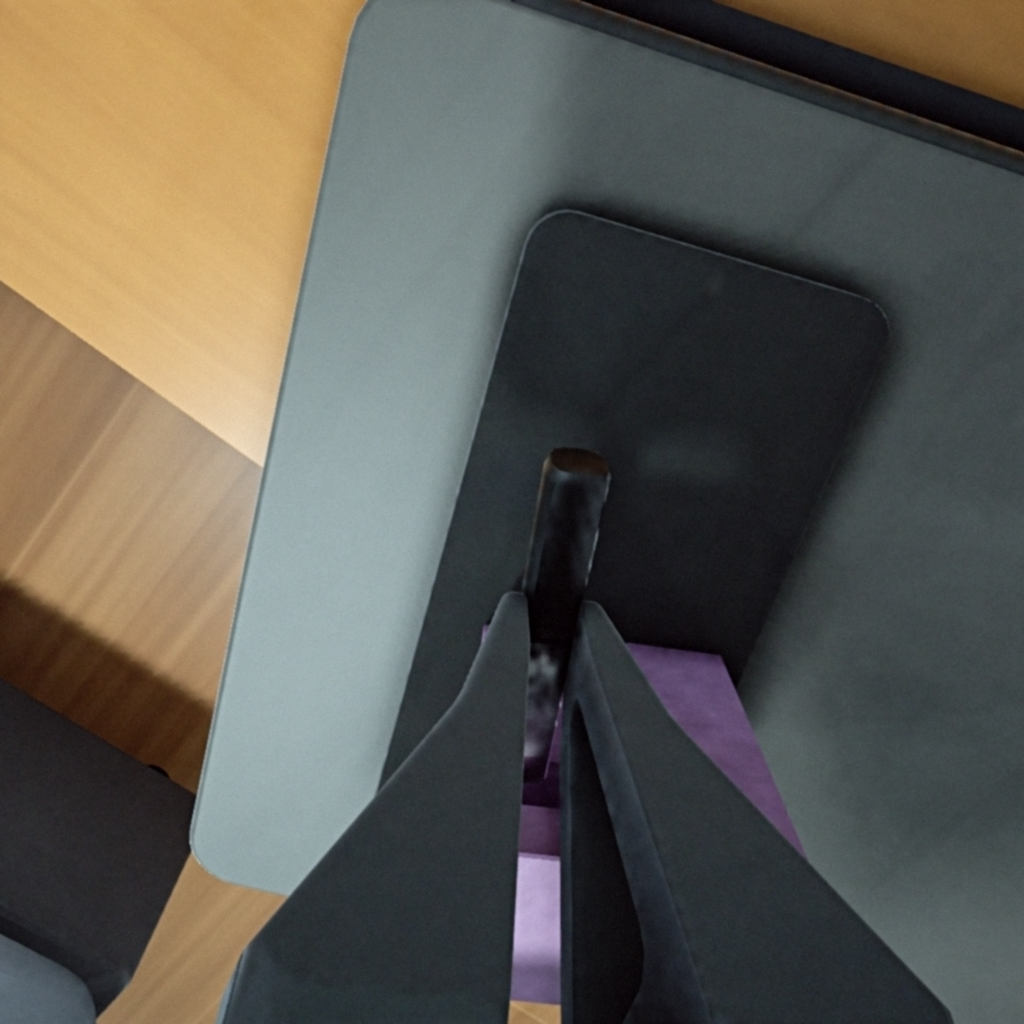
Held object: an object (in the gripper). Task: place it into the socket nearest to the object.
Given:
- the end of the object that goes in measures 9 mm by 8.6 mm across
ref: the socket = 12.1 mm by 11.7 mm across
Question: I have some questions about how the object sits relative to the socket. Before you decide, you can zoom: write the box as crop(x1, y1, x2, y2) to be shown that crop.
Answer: crop(370, 580, 690, 900)
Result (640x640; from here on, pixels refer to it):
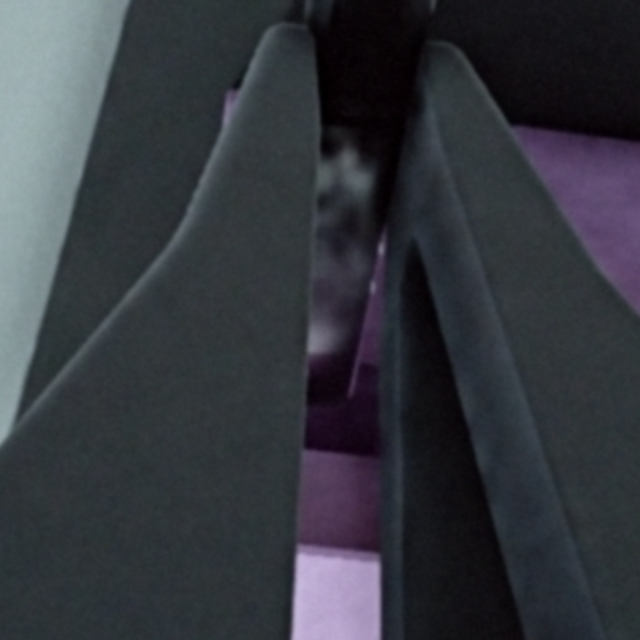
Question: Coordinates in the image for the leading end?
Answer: (299, 373)
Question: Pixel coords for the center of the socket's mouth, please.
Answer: (335, 404)
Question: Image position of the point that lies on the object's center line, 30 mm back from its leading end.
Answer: (351, 106)
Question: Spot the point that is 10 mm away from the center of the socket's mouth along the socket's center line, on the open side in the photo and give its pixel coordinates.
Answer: (354, 310)
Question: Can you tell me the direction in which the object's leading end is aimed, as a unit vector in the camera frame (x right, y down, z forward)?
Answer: [-0.13, 0.85, 0.51]
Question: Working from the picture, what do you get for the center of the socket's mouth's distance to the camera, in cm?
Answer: 15.6 cm
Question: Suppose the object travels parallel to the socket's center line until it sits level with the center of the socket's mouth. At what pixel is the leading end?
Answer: (297, 384)
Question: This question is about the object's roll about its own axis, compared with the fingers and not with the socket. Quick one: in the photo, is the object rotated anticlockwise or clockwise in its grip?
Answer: It's rotated anticlockwise in its grip.
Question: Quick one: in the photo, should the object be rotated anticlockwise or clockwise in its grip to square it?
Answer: It should be rotated clockwise in its grip.
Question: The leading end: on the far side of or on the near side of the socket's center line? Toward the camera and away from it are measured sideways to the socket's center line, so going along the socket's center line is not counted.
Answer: far side
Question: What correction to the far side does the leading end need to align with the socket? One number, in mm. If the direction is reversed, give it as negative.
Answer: -1.5
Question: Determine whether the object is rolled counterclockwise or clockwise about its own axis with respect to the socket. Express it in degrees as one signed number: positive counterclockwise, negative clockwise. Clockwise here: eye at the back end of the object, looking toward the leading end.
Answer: 6
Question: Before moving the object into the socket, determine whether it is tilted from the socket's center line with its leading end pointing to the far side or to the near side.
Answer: far side
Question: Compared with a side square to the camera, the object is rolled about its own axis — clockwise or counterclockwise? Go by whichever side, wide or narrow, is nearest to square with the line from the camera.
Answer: counterclockwise
